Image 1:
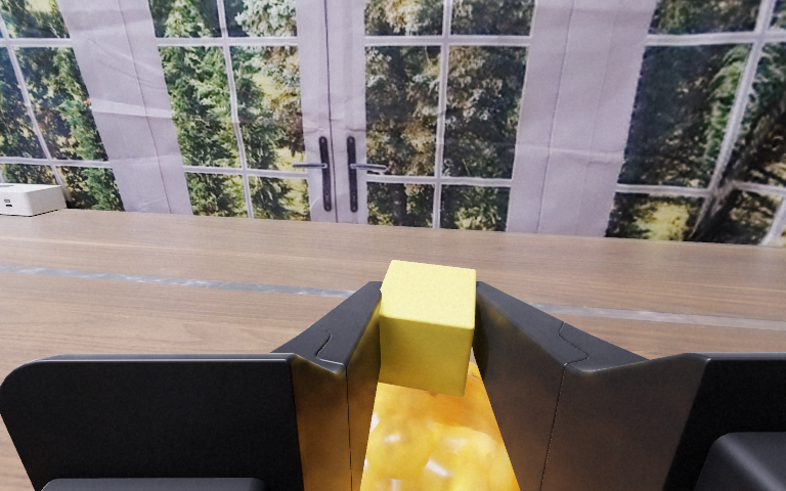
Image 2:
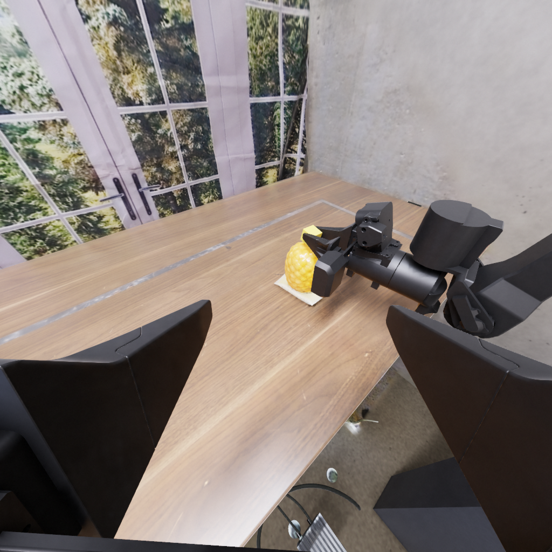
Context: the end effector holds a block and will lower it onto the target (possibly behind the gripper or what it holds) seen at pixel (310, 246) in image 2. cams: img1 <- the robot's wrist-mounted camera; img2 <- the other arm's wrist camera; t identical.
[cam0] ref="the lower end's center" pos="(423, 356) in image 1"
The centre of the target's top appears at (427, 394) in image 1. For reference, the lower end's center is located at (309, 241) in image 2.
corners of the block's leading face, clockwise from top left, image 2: (300, 239), (309, 235), (318, 243), (309, 247)

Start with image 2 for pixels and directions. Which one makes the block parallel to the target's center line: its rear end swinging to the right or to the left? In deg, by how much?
9° left

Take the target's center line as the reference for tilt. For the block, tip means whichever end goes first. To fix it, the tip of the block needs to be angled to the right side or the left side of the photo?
It needs to be angled to the right side.

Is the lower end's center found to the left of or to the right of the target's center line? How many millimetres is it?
3 mm left

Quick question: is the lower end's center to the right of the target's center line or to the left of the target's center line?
left

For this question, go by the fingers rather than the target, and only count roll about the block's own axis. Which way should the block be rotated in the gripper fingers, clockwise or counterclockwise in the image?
Counterclockwise

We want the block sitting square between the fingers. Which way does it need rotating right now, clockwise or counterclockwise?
It needs rotating counterclockwise, by 12°.
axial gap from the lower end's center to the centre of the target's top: 11 mm
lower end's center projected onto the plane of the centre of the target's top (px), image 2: (308, 246)

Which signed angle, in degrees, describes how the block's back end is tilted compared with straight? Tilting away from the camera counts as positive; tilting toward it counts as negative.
-6°
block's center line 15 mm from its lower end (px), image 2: (311, 234)
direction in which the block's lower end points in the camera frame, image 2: [-0.13, 0.64, 0.76]
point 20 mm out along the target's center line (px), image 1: (430, 336)
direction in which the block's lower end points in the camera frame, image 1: [-0.01, 0.86, 0.50]
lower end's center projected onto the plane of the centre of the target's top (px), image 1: (422, 387)
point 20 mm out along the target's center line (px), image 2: (311, 237)
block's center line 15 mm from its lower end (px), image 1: (426, 317)
